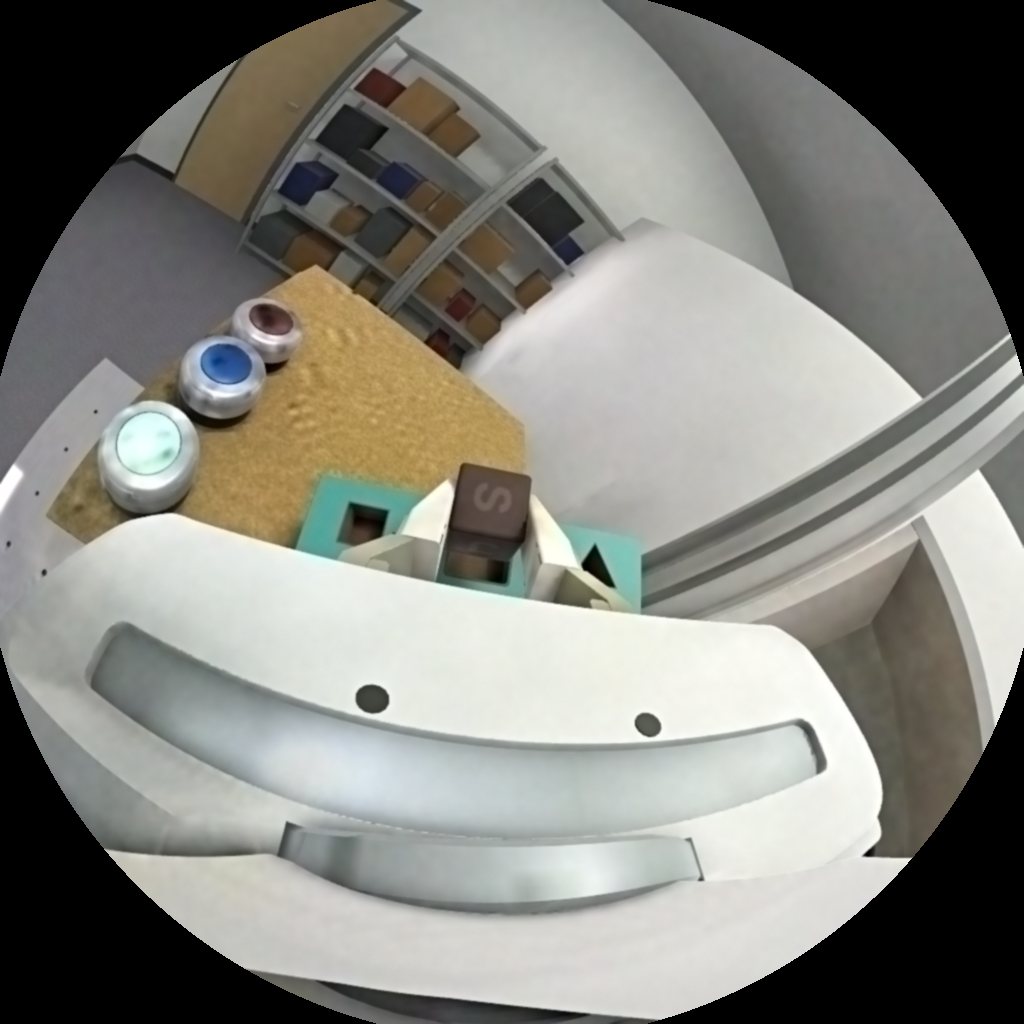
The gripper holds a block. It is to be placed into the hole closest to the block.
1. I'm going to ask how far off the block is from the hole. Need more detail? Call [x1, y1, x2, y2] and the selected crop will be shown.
[390, 480, 530, 620]
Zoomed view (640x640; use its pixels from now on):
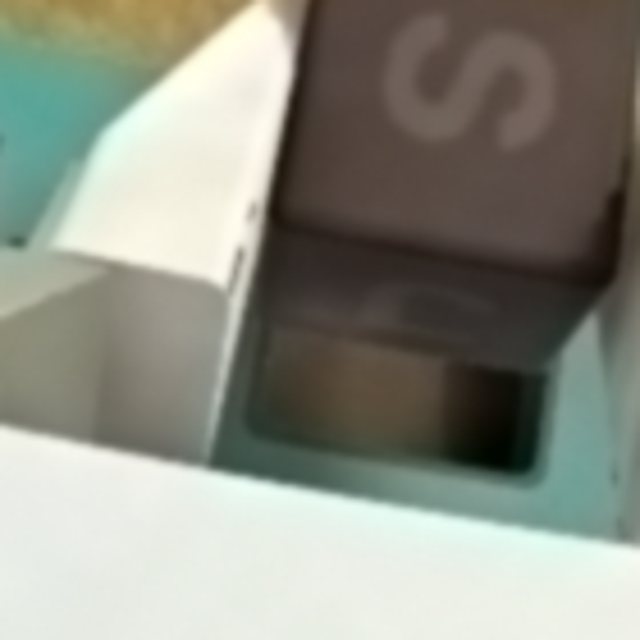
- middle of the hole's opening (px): (416, 320)
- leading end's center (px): (420, 215)
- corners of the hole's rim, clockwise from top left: (305, 168), (567, 221), (534, 478), (254, 426)
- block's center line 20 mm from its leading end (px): (449, 141)
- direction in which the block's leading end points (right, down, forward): [-0.21, 0.39, 0.89]
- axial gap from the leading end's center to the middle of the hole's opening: 0.0266 m
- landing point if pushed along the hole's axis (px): (391, 295)

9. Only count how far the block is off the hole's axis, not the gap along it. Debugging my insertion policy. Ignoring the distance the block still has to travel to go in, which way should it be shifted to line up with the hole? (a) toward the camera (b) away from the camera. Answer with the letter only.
a

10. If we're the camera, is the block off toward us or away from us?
away from us
